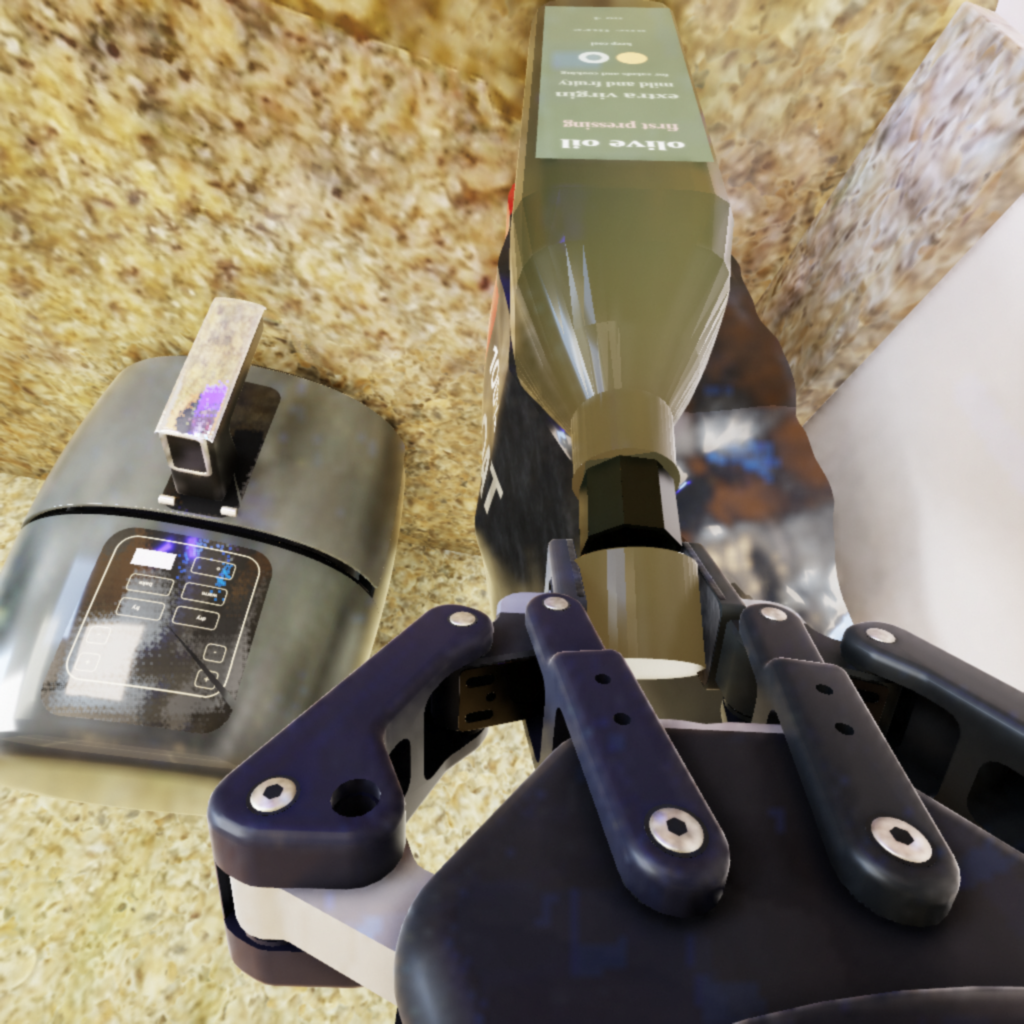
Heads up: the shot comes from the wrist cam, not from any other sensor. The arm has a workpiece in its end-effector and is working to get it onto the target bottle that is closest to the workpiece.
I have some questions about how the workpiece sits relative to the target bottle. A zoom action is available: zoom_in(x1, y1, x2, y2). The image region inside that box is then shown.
zoom_in(480, 470, 750, 740)
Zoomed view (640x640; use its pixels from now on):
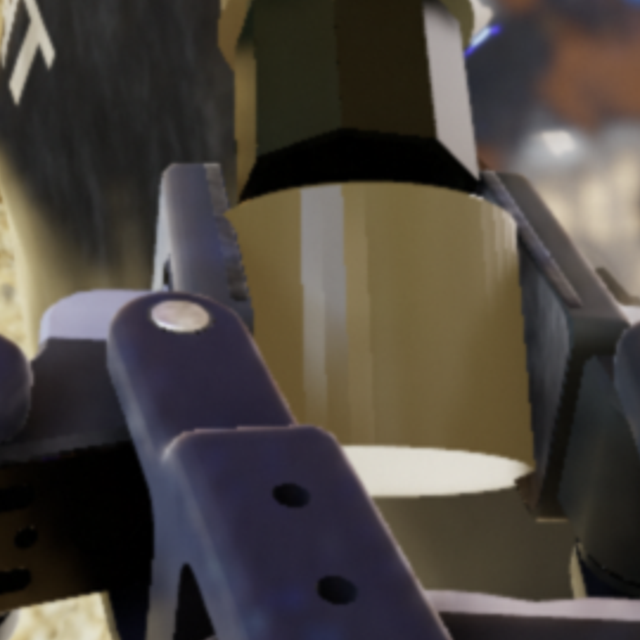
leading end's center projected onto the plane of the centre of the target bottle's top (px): [356, 177]
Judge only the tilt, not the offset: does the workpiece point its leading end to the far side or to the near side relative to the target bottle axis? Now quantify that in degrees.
near side, 12.2°
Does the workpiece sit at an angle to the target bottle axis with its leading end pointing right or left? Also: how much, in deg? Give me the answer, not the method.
right, 1.7°
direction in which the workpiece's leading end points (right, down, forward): [0.04, -0.92, 0.39]
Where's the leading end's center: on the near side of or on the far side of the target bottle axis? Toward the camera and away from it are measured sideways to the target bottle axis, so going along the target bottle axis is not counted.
near side
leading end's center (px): [359, 229]
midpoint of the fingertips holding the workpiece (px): [333, 240]
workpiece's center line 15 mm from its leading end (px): [365, 369]
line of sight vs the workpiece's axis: 72.2°
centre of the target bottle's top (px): [356, 193]
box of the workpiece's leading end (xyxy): [209, 179, 514, 271]
